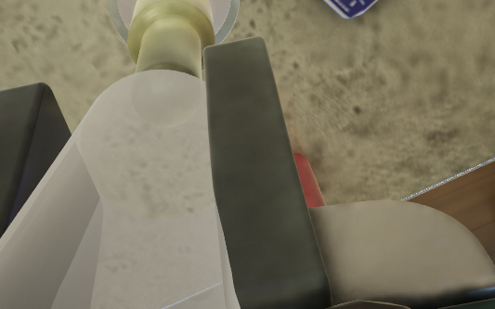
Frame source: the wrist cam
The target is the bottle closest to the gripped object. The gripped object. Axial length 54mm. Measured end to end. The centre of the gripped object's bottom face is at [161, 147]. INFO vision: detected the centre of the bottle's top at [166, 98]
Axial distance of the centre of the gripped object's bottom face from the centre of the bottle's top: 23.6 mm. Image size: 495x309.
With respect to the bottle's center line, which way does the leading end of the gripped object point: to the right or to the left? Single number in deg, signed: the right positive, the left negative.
4

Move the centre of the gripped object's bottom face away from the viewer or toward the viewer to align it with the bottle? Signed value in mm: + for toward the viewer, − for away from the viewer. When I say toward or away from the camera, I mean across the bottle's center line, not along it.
-3.8

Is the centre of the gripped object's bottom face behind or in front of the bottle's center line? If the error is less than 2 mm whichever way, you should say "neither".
In front

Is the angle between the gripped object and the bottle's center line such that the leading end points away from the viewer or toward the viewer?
Away

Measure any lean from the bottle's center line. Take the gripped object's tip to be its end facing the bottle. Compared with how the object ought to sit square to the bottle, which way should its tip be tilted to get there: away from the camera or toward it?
Toward it
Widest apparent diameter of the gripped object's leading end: 162 px
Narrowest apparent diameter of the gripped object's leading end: 149 px
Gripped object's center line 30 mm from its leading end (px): [127, 273]
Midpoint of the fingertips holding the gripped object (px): [148, 132]
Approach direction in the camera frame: [-0.07, -0.46, 0.89]
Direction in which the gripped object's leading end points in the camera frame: [-0.01, -0.33, 0.95]
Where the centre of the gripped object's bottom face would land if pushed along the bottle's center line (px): [165, 77]
